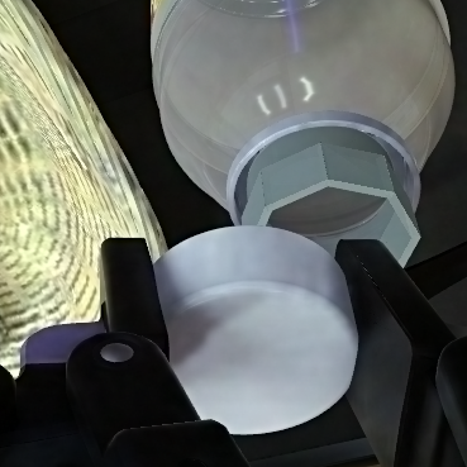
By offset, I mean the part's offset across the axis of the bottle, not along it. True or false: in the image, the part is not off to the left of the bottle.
False
